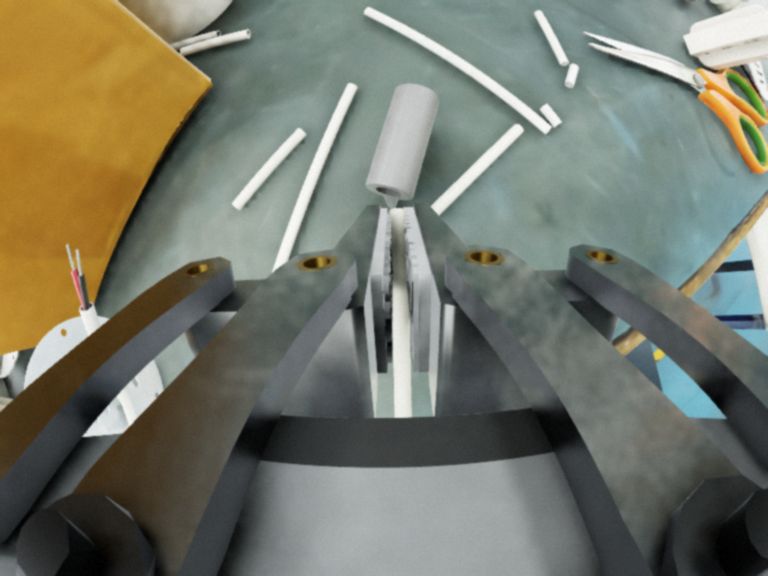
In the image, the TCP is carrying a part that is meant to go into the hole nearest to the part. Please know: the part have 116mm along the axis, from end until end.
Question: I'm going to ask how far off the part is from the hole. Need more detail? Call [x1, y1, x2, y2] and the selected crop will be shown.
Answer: [320, 140, 500, 320]
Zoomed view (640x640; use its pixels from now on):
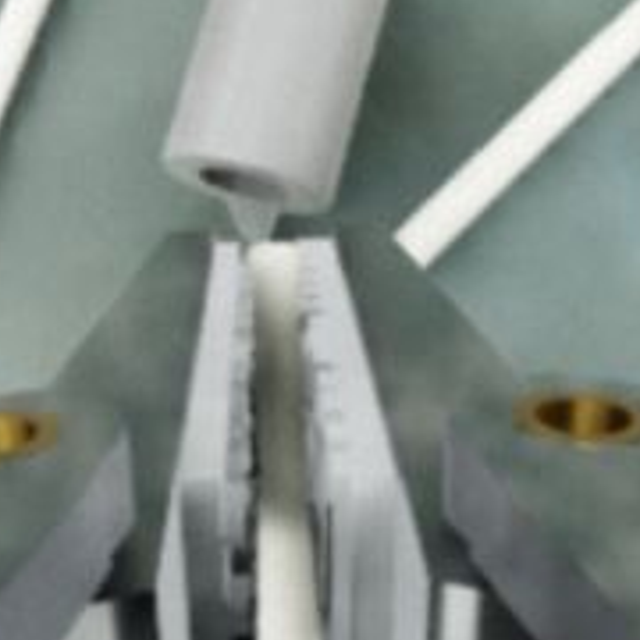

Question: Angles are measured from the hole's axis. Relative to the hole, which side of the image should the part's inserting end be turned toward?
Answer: Right

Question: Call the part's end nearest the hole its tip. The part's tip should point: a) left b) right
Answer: b

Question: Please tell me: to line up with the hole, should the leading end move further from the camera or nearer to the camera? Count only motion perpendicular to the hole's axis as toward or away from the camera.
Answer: further

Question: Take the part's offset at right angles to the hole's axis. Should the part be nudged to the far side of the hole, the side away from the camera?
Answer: Yes

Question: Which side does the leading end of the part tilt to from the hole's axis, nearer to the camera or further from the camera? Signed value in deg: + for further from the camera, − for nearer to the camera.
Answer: +10

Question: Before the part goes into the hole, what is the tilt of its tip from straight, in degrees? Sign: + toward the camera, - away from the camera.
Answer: -10°
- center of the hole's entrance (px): [245, 185]
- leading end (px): [274, 251]
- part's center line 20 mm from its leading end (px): [282, 463]
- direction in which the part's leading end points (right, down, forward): [-0.03, -0.99, 0.11]
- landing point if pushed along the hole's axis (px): [294, 182]
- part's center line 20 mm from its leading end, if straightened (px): [217, 458]
